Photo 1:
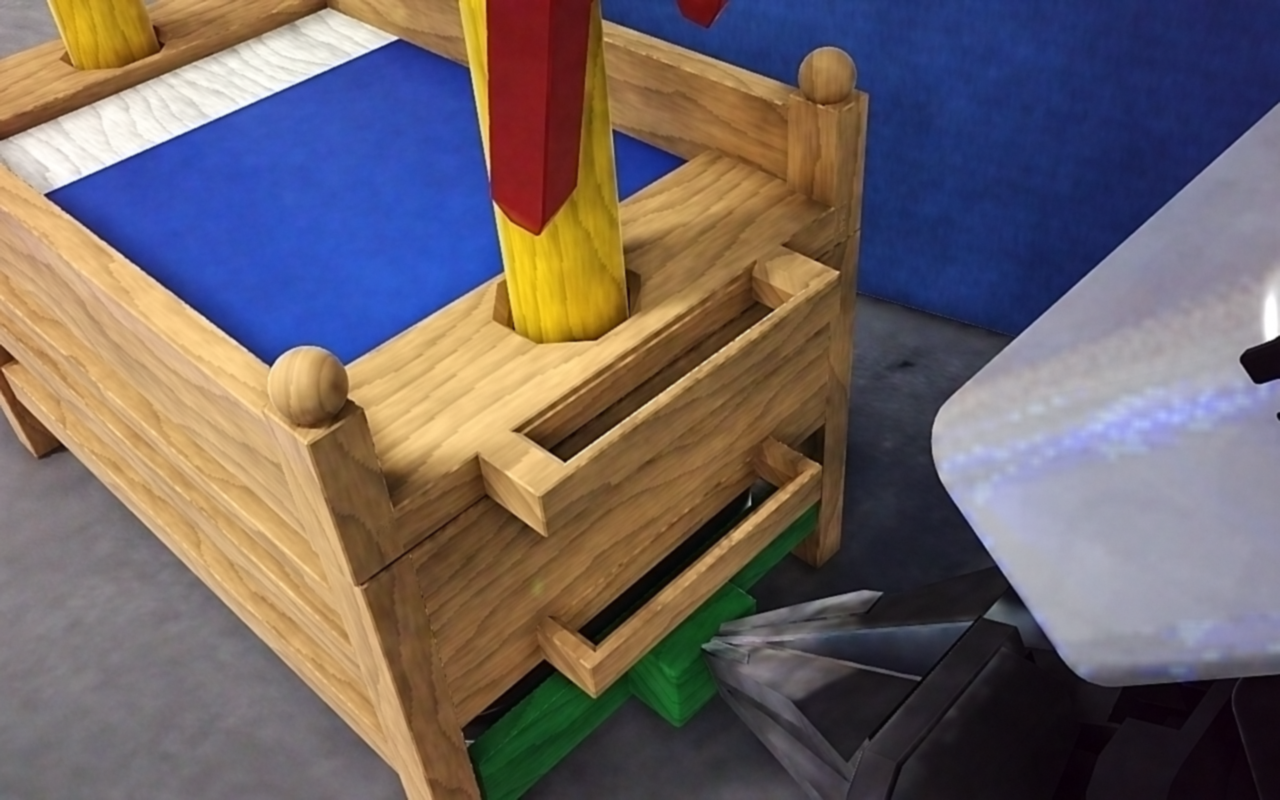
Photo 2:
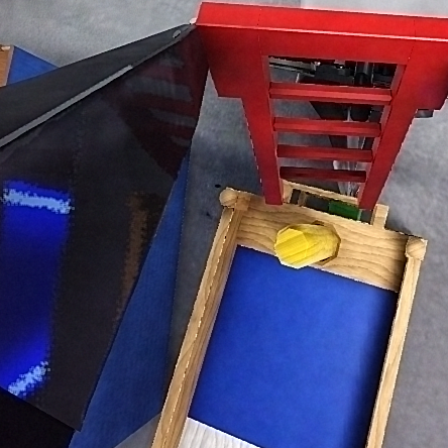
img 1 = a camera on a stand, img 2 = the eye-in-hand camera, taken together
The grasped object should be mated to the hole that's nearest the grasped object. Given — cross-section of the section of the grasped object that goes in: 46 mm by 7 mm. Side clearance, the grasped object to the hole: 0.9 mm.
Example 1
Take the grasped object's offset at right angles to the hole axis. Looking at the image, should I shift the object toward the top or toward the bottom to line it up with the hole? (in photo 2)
Shift it toward the top of the image.
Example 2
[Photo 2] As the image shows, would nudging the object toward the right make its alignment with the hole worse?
Yes
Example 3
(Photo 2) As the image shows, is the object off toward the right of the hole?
Yes
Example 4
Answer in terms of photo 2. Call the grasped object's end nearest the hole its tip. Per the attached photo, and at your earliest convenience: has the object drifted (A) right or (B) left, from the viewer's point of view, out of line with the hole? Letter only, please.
A
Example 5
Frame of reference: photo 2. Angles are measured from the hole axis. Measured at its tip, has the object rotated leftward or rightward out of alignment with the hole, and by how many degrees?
Leftward, 13°
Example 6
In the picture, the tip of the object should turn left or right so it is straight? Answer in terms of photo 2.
right
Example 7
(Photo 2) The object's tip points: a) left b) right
a
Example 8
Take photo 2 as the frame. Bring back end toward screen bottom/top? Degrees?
Toward screen bottom, 18°
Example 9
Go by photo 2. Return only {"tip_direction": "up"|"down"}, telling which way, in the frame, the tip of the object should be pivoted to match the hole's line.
{"tip_direction": "up"}
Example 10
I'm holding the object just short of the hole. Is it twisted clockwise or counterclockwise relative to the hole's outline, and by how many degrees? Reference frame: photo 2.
Counterclockwise, 14 degrees.
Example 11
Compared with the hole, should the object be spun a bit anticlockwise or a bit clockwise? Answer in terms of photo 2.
clockwise
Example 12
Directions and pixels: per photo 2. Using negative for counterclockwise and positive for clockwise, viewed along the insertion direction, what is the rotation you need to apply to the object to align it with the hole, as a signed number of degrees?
+14°
